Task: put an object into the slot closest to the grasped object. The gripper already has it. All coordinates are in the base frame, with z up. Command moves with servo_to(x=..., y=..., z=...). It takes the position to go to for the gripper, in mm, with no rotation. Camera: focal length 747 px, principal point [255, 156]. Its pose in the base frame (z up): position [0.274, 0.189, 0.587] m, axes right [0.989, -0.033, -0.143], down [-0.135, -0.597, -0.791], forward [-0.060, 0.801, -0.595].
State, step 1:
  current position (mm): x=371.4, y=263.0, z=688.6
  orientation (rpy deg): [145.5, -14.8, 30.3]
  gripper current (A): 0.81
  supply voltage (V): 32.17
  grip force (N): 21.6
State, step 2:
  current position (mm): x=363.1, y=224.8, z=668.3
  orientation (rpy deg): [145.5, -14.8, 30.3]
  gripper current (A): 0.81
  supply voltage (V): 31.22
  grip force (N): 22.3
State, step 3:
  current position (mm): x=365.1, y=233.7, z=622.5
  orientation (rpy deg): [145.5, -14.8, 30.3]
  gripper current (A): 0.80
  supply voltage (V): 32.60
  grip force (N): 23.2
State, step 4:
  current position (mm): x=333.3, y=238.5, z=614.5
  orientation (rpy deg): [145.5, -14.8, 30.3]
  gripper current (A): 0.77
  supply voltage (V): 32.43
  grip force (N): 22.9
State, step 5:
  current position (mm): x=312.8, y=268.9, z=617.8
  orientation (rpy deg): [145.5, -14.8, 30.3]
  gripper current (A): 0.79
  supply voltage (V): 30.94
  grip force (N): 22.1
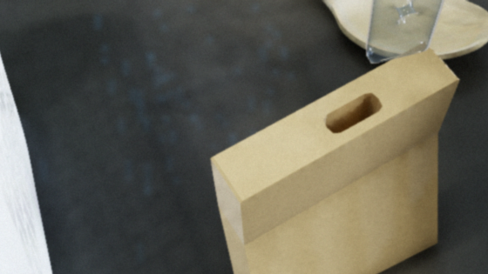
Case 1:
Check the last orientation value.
[145.5, -14.8, 30.3]
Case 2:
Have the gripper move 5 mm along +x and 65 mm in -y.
servo_to(x=317.8, y=203.9, z=617.8)
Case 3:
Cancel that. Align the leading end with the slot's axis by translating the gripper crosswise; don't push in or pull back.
servo_to(x=303.0, y=263.8, z=616.3)
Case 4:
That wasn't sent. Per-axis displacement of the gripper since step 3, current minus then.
x=-52.3, y=35.2, z=-4.7
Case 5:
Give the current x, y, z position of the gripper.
x=312.8, y=268.9, z=617.8
